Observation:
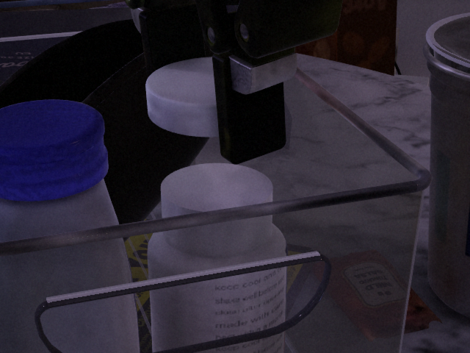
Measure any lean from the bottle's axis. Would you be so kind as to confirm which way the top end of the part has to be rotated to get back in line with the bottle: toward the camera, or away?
Away
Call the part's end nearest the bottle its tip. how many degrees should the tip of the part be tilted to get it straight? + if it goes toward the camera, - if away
+2.0°
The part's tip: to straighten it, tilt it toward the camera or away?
Toward, by 2.0°.
